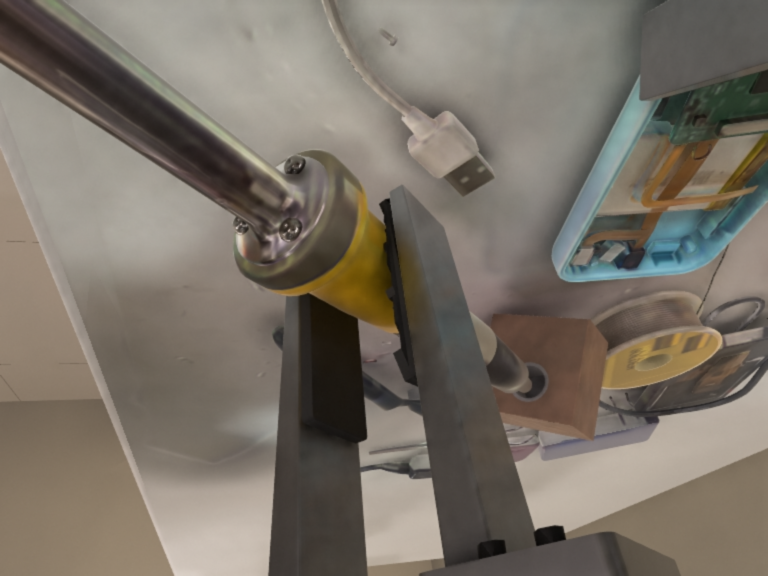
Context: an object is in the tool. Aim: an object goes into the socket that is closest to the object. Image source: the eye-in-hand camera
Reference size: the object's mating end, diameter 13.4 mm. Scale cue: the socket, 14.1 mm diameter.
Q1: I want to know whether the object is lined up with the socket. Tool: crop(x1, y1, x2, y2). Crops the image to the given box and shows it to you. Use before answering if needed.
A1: crop(460, 310, 590, 440)
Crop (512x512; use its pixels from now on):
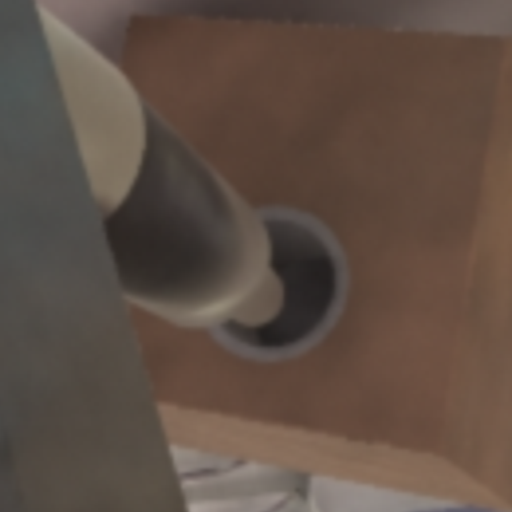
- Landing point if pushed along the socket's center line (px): [317, 342]
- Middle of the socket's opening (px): [270, 282]
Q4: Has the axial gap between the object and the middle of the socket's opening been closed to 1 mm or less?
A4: No
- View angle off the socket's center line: 26°
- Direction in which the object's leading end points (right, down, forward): [0.57, 0.40, 0.72]
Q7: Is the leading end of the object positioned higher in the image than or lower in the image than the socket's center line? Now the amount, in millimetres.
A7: 7.3 mm lower
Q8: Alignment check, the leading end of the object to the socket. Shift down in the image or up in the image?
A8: Up
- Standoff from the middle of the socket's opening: 17.7 mm
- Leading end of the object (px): [254, 295]
